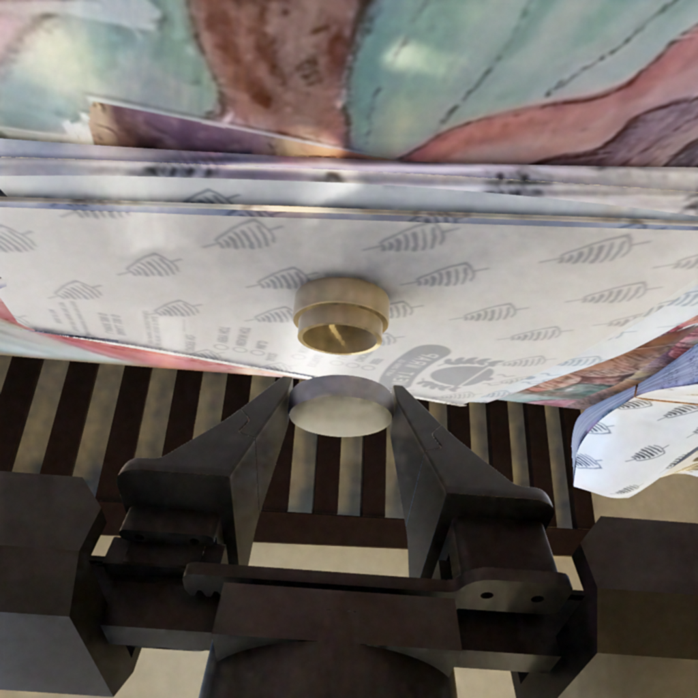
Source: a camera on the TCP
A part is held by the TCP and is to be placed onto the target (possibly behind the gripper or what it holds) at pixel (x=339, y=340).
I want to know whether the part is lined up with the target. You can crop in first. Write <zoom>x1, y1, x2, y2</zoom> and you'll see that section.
<zoom>260, 290, 420, 450</zoom>
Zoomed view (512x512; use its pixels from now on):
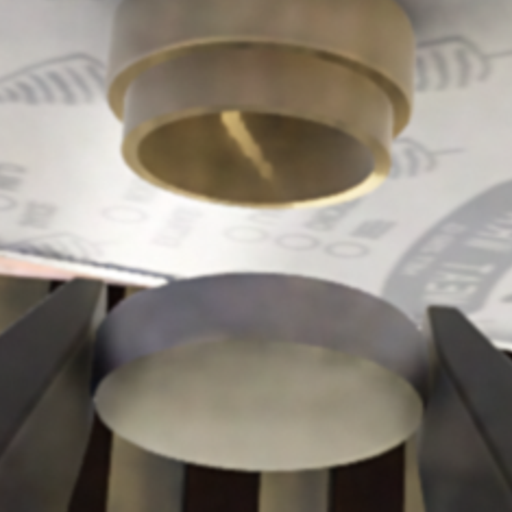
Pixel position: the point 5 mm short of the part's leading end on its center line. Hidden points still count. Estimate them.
(259, 386)
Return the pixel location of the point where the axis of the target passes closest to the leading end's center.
(245, 346)
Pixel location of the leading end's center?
(261, 347)
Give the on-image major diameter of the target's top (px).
272
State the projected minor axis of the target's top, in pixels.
104
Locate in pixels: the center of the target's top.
(255, 161)
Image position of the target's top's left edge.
(119, 154)
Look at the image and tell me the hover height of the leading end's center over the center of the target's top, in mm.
24
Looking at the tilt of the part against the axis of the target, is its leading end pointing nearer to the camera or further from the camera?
Further
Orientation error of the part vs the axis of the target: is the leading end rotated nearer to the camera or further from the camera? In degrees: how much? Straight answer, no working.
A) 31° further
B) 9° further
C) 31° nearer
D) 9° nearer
B
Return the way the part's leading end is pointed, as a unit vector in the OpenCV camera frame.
[0.03, -0.86, 0.51]
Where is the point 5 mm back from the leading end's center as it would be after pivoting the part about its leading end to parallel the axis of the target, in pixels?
(259, 388)
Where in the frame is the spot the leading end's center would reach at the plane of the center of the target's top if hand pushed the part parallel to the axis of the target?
(270, 162)
